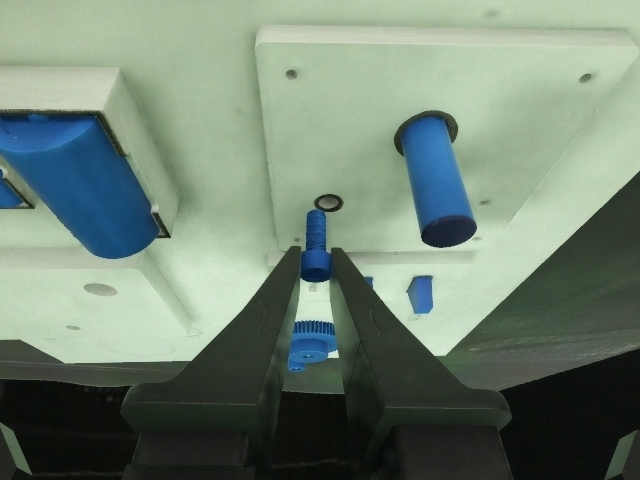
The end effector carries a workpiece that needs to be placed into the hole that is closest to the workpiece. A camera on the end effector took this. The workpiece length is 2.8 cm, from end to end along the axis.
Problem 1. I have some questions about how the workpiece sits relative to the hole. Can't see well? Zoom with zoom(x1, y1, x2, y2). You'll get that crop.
zoom(270, 170, 400, 300)
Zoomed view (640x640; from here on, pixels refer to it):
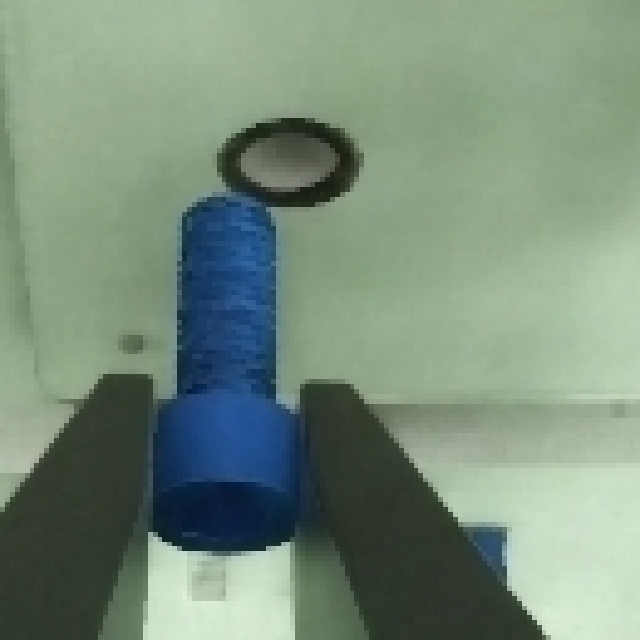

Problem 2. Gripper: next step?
Swing the workpiece's rear end 2 degrees right, pivoting on its leading end. Move the workpiece 5.4 mm right and 4.4 mm farther from the camera. Then slide it straight in.
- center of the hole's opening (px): (288, 165)
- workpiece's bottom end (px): (228, 223)
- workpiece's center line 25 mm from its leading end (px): (224, 487)
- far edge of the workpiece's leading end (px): (230, 251)
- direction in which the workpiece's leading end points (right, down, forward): [0.01, -0.84, 0.55]
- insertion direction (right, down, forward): [-0.03, -0.84, 0.54]
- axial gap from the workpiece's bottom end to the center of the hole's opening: 9.3 mm
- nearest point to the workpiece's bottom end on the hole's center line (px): (293, 251)
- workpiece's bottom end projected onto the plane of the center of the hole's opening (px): (225, 136)
